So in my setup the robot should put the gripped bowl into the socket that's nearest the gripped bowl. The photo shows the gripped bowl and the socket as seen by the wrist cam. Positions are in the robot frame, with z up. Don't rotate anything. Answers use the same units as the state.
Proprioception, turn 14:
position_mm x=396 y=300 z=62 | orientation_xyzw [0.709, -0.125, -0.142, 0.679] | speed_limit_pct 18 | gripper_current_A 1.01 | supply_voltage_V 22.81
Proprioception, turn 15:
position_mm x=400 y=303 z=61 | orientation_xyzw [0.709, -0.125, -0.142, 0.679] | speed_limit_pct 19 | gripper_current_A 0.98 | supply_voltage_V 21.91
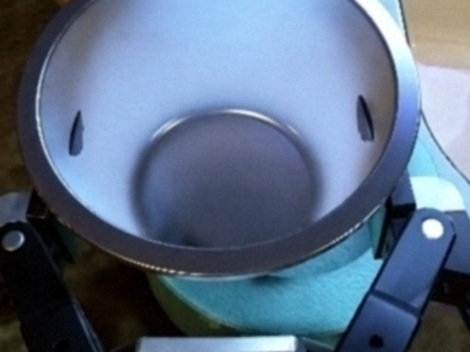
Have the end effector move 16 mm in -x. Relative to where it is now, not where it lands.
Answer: x=-16 y=0 z=0
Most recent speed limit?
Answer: 19%
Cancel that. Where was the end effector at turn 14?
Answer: x=396 y=300 z=62
